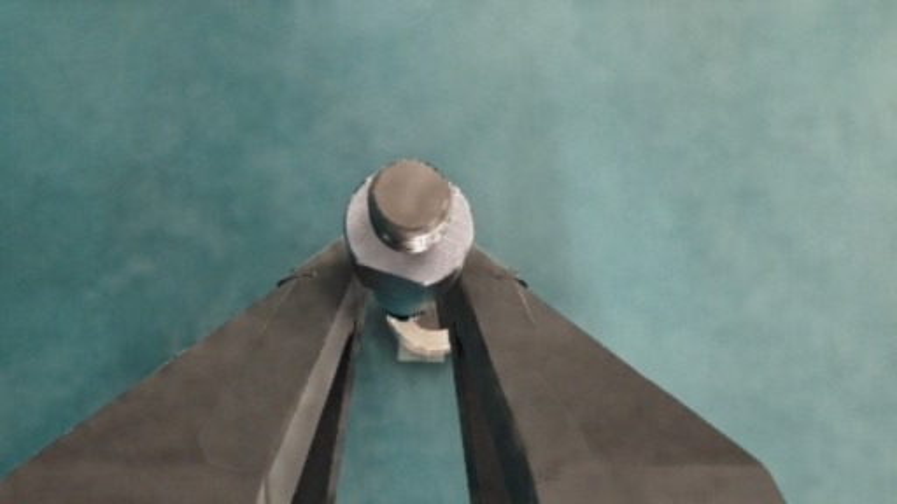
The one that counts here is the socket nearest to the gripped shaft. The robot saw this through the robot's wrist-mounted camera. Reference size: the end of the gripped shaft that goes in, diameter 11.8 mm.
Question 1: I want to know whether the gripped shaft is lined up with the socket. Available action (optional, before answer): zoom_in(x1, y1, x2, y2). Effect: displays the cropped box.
zoom_in(280, 200, 500, 420)
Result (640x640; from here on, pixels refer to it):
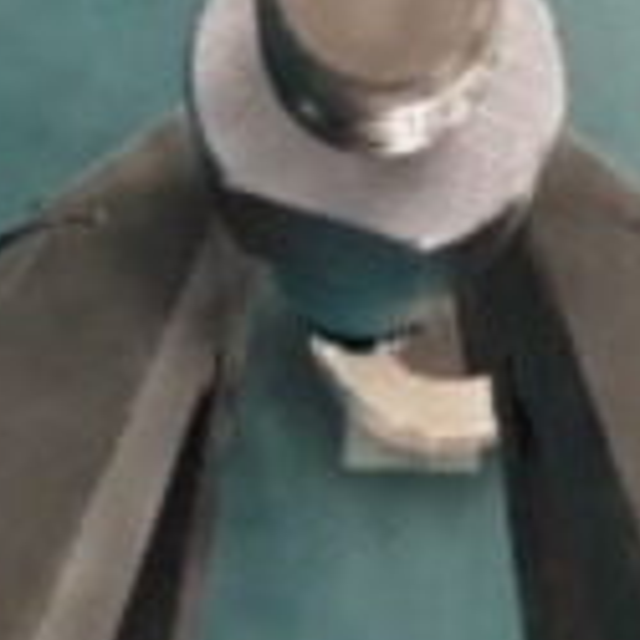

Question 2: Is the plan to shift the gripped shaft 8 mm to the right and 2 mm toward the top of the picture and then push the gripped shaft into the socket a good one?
Not yet. Swing the gripped shaft's top 2 degrees toward the top of the picture, pivoting on its bottom. Then make that move, and push it straight in.

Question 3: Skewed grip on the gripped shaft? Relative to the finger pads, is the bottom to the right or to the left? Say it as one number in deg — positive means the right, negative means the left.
-1

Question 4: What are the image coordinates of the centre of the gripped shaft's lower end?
[365, 292]

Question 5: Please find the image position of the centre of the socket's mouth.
[451, 296]

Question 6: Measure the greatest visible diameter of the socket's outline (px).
172 px

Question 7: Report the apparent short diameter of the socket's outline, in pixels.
165 px

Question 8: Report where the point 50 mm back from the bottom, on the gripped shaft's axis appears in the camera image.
[376, 104]

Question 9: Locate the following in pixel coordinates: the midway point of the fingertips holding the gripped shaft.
[369, 143]

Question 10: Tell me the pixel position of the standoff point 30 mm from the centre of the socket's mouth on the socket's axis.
[479, 194]

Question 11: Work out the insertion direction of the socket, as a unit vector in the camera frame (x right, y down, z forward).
[-0.09, 0.33, 0.94]

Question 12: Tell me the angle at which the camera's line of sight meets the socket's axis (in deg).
15 degrees

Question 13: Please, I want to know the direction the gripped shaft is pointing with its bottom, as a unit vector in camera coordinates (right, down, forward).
[-0.08, 0.29, 0.95]

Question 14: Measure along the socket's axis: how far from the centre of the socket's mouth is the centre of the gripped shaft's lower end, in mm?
Hard to tell when looking along the axis: roughly 0 to 12 mm. A side view would settle it.

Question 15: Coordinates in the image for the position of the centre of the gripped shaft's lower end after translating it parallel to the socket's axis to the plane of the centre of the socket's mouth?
[363, 315]
